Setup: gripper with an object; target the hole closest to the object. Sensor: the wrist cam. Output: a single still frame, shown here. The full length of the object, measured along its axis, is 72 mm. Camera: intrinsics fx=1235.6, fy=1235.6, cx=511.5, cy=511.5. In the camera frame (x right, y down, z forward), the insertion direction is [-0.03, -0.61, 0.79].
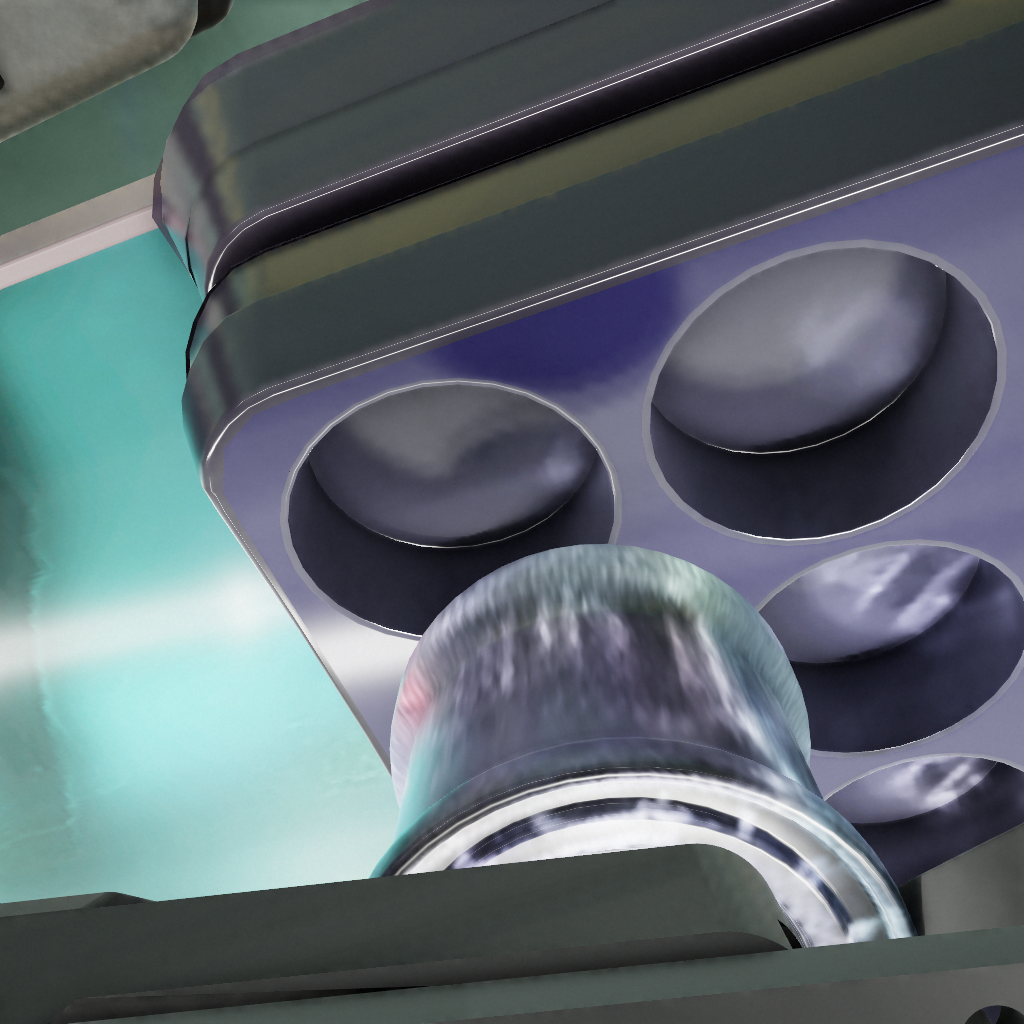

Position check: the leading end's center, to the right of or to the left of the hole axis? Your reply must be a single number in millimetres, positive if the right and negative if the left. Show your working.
Leading end at [596, 728], hole at [451, 520]
Gap along the axis ≈ 69.9 mm
Pushed straight in, it lands at [569, 489]
Its miss has a component of 119.8 px to the right
Scale that way ≈ 4.5 px/mm
Offset = 119.8 / 4.5 = 26.6 mm
Answer: +26.6

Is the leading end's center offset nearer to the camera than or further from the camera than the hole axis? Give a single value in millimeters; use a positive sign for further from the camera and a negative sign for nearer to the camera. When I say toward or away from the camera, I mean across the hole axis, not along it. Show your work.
Leading end at [596, 728], hole at [451, 520]
Gap along the axis ≈ 69.9 mm
Pushed straight in, it lands at [569, 489]
Its miss has a component of 24.7 px nearer to the camera
Scale that way ≈ 3.57 px/mm
Offset = 24.7 / 3.57 = 6.9 mm
Answer: -6.9

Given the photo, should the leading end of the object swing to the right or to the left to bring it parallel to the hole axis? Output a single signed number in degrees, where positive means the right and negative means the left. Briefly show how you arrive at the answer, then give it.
Leading end at [596, 728]
30 mm back along its center line: [607, 825]
If it were straight, that would be at [612, 872]
The difference has a component of 5.0 px to the left
At about 6.46 px/mm, that's 5.0 / 6.46 = 0.8 mm
Its tail end leans asin(0.8 / 30) = 2° that way, so its leading end points to the right
Answer: -2

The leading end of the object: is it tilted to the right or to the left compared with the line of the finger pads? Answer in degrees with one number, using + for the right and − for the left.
0

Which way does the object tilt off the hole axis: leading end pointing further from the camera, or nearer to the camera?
further

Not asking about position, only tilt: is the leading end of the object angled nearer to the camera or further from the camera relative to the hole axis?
further

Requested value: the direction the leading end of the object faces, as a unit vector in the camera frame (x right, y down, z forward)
[0.01, -0.33, 0.94]

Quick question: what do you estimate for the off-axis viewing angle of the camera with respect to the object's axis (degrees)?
29
